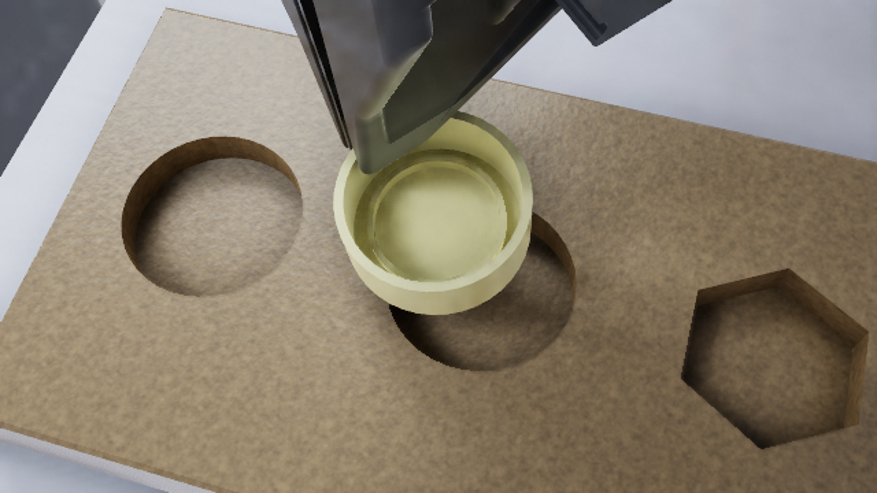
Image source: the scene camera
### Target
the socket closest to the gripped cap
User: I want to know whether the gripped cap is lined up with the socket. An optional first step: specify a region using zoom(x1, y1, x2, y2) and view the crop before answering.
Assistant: zoom(180, 0, 670, 490)
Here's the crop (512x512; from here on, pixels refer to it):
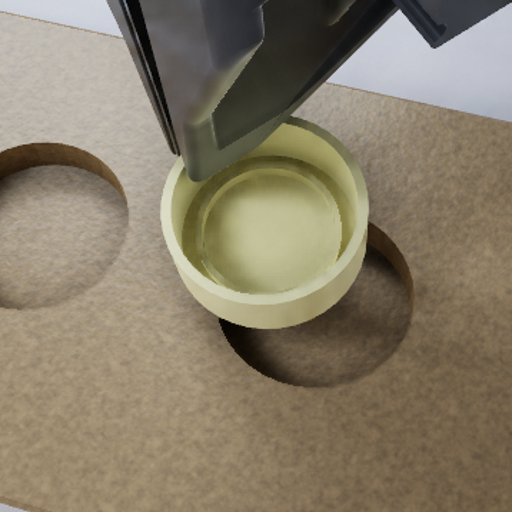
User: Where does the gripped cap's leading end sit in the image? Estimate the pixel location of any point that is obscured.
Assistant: (269, 238)
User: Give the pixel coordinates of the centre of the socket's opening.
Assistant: (314, 293)
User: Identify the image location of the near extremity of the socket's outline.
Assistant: (319, 387)
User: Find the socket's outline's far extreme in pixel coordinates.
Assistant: (310, 206)
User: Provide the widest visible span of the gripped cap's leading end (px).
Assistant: 192 px
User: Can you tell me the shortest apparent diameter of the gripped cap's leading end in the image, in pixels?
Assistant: 177 px
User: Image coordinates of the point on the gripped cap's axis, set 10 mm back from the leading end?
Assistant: (265, 213)
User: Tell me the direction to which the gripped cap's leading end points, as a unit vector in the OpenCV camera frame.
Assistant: [0.07, 0.35, 0.93]
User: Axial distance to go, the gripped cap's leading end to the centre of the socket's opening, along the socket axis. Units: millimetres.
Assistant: 9 mm
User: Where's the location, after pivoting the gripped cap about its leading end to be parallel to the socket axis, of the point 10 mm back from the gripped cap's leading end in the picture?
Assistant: (267, 207)
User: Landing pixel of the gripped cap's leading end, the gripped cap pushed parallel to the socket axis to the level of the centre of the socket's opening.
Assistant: (271, 262)
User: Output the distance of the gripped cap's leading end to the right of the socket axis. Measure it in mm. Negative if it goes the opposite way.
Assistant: -7
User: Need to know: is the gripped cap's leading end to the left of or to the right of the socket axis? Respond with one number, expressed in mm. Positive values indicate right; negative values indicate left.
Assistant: -7
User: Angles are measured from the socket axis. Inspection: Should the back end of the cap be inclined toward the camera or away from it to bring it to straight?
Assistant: The back end should be inclined 6° away from the camera.
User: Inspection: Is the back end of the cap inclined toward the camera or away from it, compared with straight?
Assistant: The back end is inclined 6° toward the camera.
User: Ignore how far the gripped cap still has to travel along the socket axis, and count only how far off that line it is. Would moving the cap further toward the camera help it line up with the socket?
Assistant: Yes
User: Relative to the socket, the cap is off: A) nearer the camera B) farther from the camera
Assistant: B
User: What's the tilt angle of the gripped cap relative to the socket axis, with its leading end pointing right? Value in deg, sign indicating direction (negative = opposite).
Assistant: 2
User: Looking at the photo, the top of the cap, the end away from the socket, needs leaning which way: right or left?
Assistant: right
